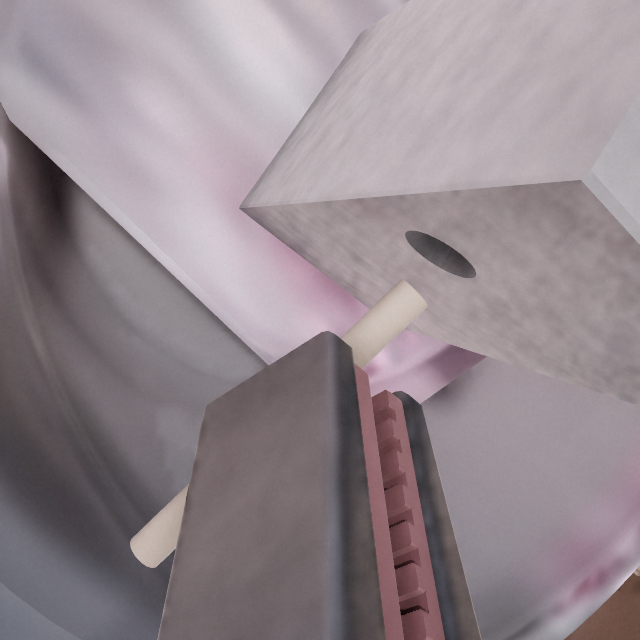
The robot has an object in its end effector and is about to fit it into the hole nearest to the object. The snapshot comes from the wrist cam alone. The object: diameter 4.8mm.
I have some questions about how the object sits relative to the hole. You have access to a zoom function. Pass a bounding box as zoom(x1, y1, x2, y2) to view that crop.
zoom(330, 230, 530, 430)
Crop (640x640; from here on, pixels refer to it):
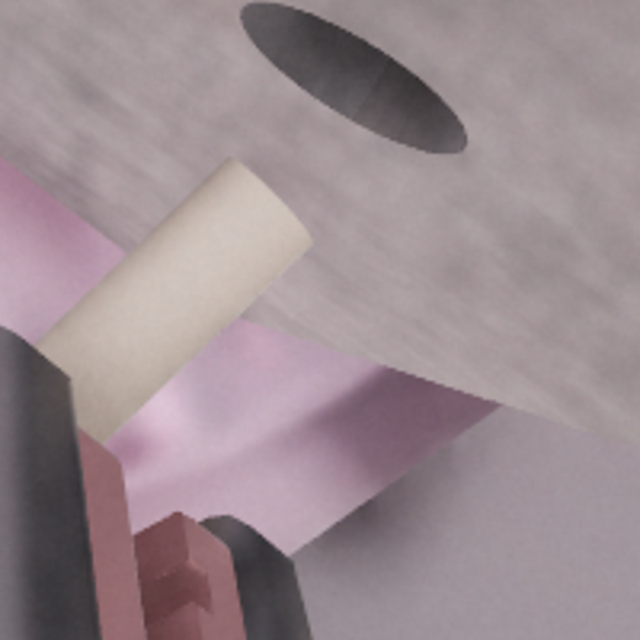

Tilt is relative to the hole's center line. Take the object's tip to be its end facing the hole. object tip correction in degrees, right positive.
-13

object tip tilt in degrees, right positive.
13

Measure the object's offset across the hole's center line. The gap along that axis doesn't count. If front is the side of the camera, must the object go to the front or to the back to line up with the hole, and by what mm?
To the front, 2.2 mm.

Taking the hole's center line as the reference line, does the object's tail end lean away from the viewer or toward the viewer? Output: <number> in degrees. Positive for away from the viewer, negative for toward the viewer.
5

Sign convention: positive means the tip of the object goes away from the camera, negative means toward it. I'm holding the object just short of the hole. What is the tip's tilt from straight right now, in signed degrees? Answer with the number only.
-5

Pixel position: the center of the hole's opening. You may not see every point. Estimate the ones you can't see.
[351, 79]

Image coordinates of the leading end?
[270, 200]

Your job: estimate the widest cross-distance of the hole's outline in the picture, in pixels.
263

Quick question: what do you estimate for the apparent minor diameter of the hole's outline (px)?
75

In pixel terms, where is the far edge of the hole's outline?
[332, 109]

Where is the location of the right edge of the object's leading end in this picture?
[312, 243]

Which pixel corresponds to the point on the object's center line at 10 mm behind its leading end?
[88, 375]

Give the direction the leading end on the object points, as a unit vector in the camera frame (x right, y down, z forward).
[0.72, -0.69, -0.02]

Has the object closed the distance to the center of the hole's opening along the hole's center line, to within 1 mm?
No

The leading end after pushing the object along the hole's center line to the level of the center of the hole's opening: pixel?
[340, 92]
